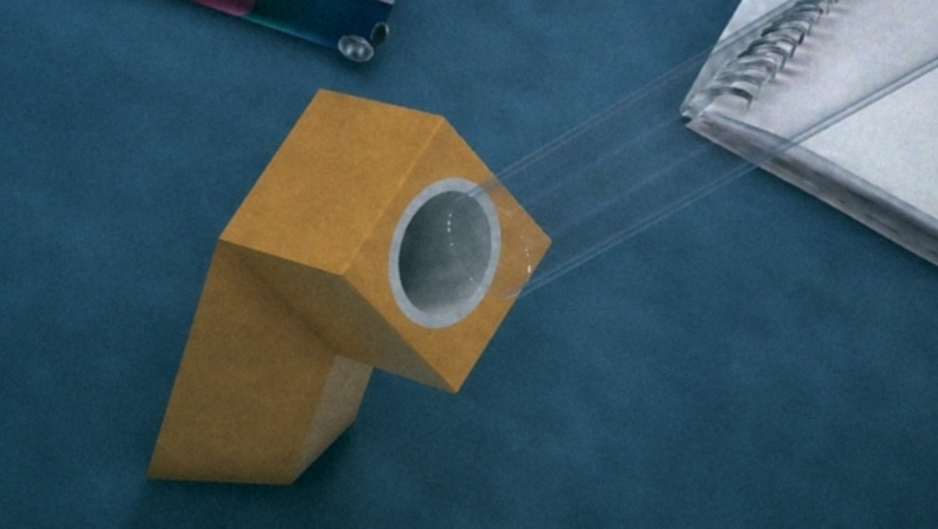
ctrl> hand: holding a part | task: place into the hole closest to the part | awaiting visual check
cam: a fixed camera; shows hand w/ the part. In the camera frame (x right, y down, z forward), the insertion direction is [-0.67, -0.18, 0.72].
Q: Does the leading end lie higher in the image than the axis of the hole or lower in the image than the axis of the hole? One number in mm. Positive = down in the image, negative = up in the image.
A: -2.7

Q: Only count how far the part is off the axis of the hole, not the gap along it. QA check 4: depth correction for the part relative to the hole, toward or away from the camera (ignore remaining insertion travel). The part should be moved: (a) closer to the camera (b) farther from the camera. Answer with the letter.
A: a

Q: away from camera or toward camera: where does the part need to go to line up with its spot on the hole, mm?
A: toward camera, 3.3 mm

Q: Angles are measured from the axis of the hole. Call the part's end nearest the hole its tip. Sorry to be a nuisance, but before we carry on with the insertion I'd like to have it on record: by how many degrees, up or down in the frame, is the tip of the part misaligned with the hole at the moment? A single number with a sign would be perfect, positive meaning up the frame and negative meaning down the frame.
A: -34.4°

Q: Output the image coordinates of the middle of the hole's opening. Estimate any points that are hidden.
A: (445,253)

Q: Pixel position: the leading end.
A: (487,247)

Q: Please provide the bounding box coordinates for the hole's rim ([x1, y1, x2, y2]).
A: [398, 191, 491, 314]

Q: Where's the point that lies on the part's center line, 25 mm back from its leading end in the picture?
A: (596,185)

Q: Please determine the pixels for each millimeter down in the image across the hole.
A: 6.0

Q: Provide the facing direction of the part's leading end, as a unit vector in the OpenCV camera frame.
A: [-0.68, 0.40, 0.62]

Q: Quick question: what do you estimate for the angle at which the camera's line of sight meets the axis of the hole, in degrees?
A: 44.8

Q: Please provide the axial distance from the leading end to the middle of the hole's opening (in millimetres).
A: 5.8

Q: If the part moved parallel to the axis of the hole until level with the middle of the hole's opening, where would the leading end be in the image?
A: (463,241)

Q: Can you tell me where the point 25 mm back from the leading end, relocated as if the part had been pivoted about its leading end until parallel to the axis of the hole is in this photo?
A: (596,277)
